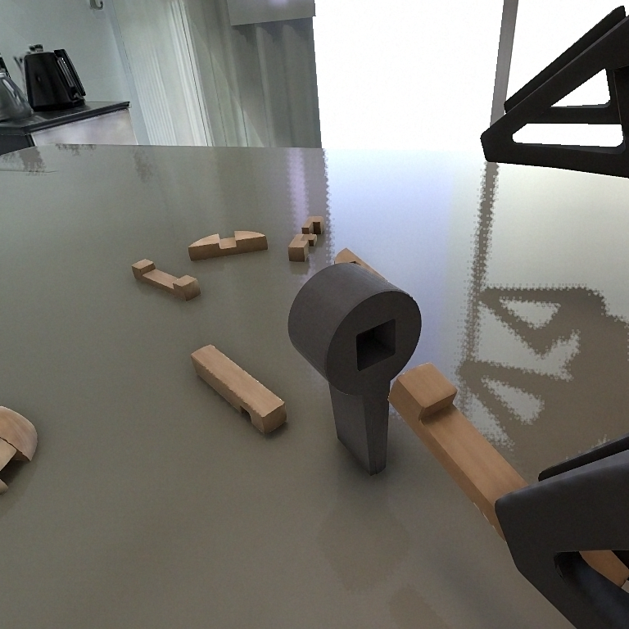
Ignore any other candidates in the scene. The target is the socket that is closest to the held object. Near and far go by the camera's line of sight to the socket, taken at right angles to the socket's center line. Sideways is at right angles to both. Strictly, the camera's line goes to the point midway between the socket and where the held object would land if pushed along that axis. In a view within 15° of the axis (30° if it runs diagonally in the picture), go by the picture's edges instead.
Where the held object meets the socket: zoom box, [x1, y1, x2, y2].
[310, 270, 540, 500]
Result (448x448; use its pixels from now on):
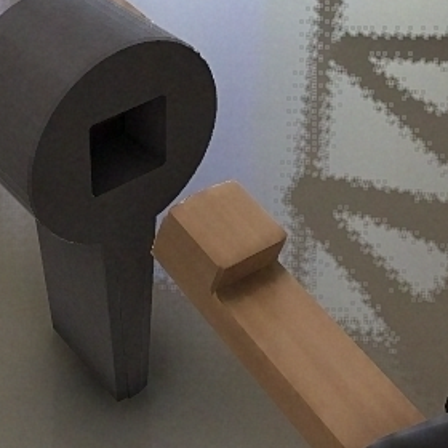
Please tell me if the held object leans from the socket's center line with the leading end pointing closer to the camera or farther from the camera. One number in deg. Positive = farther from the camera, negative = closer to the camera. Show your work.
If it were straight, the held object would be seen about 55° from end-on
It's seen about 66° from end-on
Its tail end leans 66 - 55 = 11° farther from the camera, so its leading end points closer to the camera
Final answer: -11
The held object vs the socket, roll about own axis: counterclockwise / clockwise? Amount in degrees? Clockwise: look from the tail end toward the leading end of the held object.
3 degrees clockwise
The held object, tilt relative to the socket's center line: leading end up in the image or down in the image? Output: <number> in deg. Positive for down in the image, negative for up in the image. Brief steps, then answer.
Leading end at (187, 210)
30 mm back along its center line: (355, 398)
If it were straight, that would be at (371, 358)
The difference has a component of 42.5 px down in the image
At about 9.13 px/mm, that's 42.5 / 9.13 = 4.7 mm
Its tail end leans asin(4.7 / 30) = 9° that way, so its leading end points up in the image
Final answer: -9
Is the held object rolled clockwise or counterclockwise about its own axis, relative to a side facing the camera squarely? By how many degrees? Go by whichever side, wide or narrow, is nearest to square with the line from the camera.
36 degrees clockwise
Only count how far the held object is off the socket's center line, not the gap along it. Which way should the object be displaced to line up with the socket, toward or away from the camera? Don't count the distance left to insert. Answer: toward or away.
away
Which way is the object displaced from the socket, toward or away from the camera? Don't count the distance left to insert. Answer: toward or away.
toward
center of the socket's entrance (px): (129, 146)
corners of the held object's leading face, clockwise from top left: (161, 200), (228, 170), (209, 220), (145, 250)
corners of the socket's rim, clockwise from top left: (88, 126), (166, 93), (165, 164), (92, 199)
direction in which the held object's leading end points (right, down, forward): [-0.51, -0.62, 0.60]
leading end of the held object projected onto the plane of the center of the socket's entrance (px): (115, 153)
